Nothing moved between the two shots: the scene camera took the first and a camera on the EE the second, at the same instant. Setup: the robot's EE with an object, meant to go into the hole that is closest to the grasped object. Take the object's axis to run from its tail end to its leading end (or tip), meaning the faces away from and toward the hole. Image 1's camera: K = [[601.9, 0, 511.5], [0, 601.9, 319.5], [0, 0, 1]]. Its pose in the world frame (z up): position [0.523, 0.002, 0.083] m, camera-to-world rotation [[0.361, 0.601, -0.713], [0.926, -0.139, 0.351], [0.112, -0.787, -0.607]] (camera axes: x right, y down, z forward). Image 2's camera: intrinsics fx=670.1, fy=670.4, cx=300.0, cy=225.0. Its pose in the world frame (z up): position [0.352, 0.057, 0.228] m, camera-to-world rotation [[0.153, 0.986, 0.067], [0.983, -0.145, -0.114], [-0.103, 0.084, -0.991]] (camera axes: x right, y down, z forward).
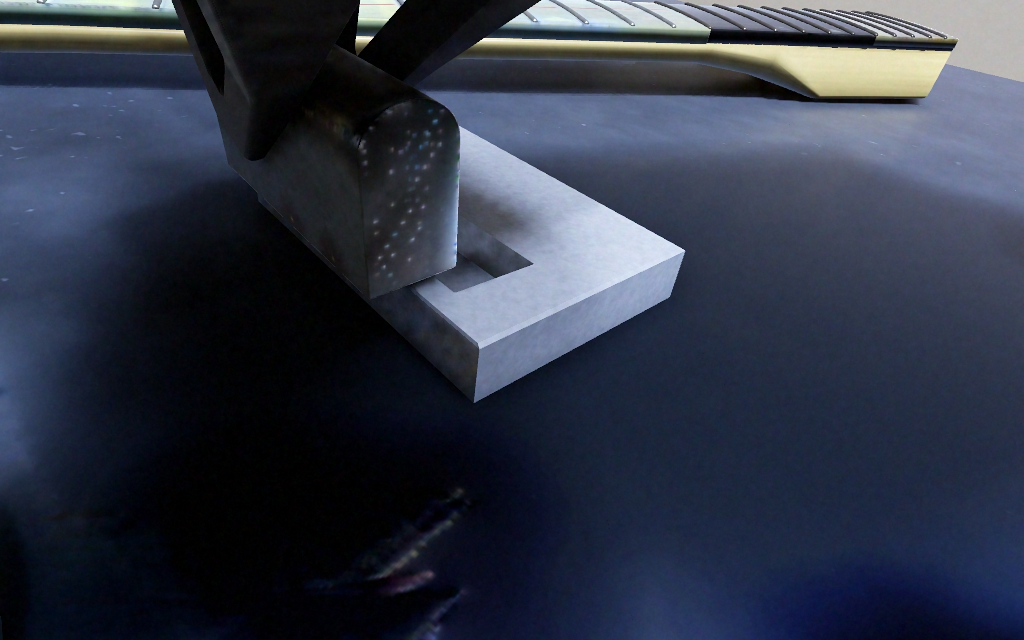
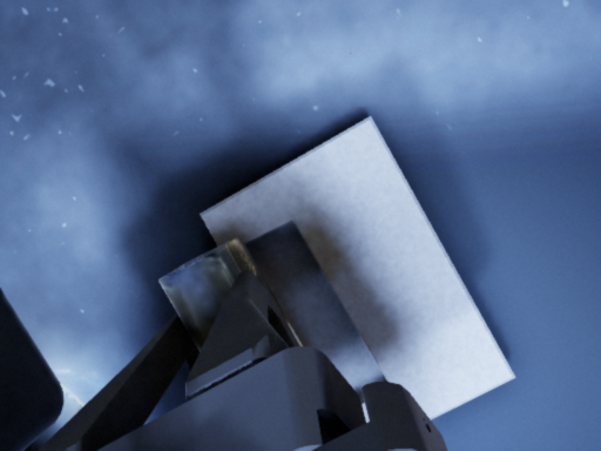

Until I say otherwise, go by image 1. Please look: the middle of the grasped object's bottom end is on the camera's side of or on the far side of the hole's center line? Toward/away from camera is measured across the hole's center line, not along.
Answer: camera's side

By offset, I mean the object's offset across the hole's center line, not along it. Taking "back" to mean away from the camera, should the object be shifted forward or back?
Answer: back

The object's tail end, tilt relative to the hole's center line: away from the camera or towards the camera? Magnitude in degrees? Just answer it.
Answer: 3° towards

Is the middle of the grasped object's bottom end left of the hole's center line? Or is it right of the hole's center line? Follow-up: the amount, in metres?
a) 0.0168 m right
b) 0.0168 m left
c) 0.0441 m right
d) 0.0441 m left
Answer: b
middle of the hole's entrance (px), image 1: (408, 213)
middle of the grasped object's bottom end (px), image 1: (332, 212)
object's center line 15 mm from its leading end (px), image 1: (325, 148)
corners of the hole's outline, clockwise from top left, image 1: (300, 169), (373, 154), (533, 264), (456, 294)
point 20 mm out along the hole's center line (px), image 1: (408, 130)
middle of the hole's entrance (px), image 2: (315, 318)
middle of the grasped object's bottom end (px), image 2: (262, 331)
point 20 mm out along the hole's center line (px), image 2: (309, 332)
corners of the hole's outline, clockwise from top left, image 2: (238, 246), (294, 215), (392, 390), (335, 418)
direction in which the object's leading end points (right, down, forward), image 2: [0.14, -0.13, 0.98]
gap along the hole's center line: 0.0026 m
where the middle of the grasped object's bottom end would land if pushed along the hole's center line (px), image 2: (264, 329)
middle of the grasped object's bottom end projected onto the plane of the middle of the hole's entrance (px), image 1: (333, 222)

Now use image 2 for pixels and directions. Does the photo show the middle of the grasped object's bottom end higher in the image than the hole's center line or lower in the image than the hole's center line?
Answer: lower
